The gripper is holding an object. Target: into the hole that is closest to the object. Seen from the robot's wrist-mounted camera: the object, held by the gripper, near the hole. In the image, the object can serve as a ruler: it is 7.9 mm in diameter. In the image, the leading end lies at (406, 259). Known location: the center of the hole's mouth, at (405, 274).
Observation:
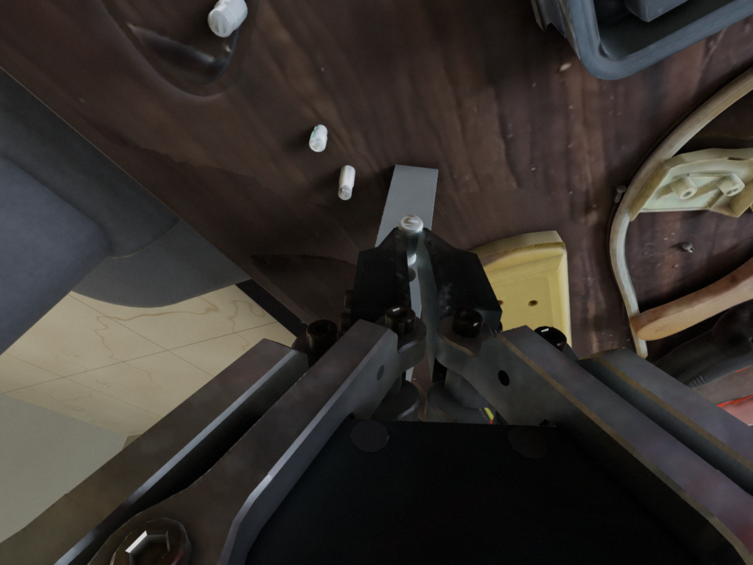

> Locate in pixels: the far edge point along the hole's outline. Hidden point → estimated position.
(406, 266)

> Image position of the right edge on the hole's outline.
(415, 275)

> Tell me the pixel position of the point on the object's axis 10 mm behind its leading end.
(408, 241)

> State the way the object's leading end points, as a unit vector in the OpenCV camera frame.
[-0.01, 0.58, 0.82]

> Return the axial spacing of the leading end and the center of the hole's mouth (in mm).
19.7

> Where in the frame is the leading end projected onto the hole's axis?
(409, 241)

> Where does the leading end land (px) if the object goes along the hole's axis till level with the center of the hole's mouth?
(402, 292)

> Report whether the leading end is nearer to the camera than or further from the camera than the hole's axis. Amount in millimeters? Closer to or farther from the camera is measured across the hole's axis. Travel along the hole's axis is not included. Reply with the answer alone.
9.8 mm nearer

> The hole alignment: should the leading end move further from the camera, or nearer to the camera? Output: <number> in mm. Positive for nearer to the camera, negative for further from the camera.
-9.8

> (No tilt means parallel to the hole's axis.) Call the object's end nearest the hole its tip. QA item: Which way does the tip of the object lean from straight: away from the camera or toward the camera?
The tip leans 4° away from the camera.

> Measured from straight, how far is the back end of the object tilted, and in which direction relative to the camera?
4°, toward the camera
